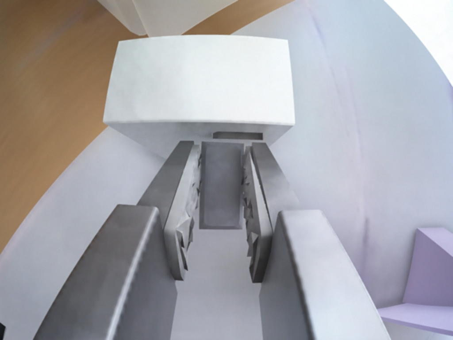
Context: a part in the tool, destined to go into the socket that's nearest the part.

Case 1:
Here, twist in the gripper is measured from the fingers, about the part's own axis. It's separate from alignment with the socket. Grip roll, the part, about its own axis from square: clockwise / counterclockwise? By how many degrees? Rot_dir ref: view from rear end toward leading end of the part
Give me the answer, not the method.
Clockwise, 7°
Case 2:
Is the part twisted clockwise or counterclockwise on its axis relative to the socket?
Clockwise
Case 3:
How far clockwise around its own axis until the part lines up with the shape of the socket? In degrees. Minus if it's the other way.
-6
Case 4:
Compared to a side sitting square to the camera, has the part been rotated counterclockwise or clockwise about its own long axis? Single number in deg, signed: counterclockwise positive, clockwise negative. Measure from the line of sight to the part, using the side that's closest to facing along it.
-7
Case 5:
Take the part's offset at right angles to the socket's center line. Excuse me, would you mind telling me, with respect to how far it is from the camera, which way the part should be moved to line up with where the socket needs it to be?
Nearer the camera
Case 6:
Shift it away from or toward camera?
Toward
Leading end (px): [222, 143]
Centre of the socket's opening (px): [239, 135]
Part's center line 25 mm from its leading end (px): [220, 218]
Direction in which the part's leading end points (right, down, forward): [0.02, -0.99, 0.10]
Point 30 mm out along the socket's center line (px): [237, 228]
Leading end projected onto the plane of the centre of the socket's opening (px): [222, 137]
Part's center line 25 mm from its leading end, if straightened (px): [221, 218]
